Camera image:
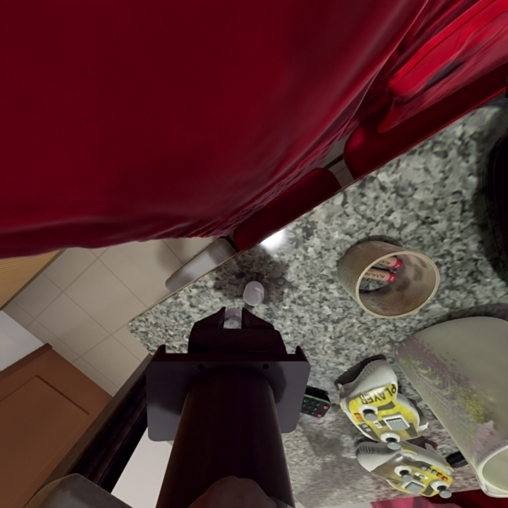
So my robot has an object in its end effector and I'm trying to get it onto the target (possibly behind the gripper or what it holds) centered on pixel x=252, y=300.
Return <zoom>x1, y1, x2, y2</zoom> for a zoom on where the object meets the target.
<zoom>190, 260, 290, 360</zoom>
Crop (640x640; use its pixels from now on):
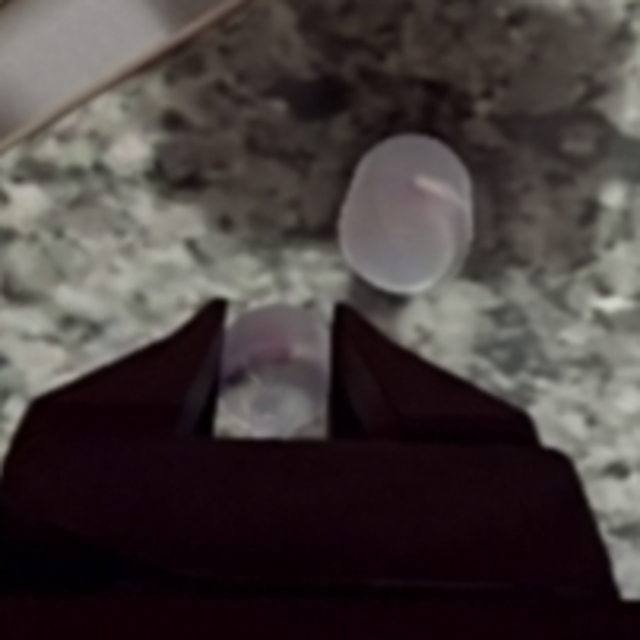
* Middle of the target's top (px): (400, 256)
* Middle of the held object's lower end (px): (276, 342)
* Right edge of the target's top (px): (439, 266)
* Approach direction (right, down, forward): [0.09, -0.30, 0.95]
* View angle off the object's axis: 46 deg
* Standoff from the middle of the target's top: 14 mm
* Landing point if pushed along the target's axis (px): (290, 301)
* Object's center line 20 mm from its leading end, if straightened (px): (253, 413)

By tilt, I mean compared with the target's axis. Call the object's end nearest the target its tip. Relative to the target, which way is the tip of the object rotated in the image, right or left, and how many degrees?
Left, 12 degrees

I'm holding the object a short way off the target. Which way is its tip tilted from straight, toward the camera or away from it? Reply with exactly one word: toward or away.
toward

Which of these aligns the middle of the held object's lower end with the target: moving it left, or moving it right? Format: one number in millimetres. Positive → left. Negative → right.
-21

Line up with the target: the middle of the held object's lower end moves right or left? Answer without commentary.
Right

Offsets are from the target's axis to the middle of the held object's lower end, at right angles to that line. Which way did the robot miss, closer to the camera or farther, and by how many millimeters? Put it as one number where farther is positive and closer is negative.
+18 mm

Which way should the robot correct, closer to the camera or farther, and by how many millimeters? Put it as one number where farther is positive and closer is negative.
-18 mm
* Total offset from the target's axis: 28 mm
